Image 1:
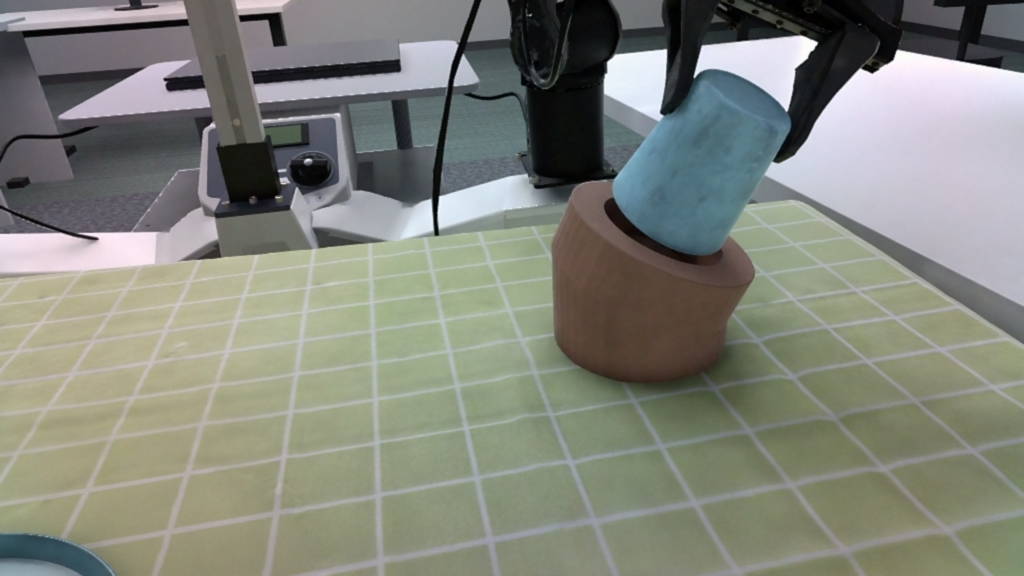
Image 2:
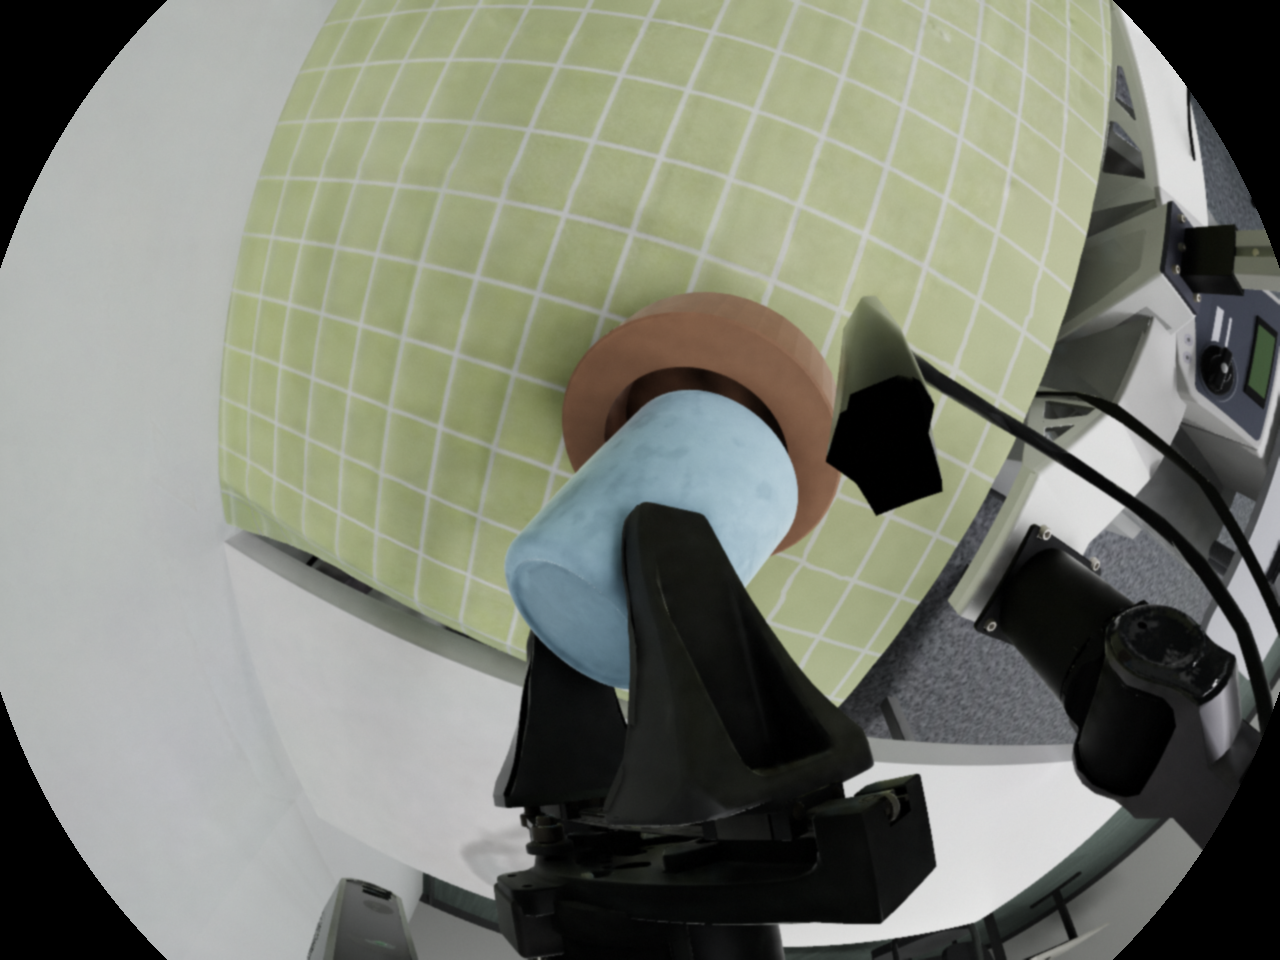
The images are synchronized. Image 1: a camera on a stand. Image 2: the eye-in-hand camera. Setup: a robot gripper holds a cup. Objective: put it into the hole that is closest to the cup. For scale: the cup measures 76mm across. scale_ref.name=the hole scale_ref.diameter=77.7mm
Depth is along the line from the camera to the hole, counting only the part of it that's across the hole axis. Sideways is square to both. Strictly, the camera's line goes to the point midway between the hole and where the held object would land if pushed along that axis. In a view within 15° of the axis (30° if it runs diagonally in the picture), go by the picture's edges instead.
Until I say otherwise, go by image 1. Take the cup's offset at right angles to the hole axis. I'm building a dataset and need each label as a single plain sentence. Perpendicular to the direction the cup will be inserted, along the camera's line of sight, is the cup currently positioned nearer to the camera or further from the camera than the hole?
It is positioned further from the camera.
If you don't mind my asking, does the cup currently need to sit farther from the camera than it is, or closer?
closer
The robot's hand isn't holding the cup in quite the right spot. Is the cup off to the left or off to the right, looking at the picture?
It's off to the left.
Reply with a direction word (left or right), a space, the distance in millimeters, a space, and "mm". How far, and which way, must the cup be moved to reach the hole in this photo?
right 2.4 mm
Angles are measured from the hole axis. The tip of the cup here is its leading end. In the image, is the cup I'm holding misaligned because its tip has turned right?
No
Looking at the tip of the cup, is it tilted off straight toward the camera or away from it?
Away
